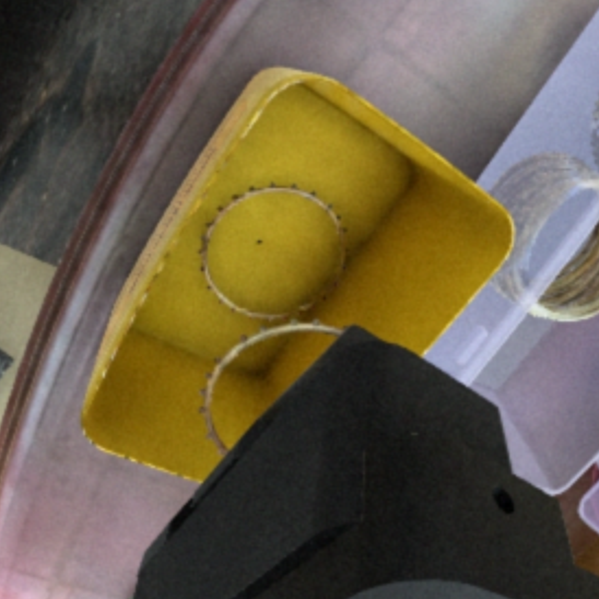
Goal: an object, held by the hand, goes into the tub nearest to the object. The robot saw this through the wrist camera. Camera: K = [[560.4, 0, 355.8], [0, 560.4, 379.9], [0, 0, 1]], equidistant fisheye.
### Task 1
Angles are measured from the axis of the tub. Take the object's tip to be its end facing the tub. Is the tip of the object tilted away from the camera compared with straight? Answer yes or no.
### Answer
yes
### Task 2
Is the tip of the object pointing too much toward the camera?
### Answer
No
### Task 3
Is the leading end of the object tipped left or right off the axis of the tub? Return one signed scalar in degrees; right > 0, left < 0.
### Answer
6
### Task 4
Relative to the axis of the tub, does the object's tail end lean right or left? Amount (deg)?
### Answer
left, 6°
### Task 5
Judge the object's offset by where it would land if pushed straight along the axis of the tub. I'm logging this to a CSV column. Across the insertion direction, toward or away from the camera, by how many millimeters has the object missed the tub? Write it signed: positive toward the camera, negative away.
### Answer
-18.0
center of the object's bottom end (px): [301, 408]
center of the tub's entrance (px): [288, 333]
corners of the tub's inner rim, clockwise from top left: [298, 58], [523, 231], [287, 505], [73, 435]
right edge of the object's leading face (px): [401, 385]
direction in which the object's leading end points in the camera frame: [-0.14, -0.55, 0.82]
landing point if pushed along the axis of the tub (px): [294, 384]
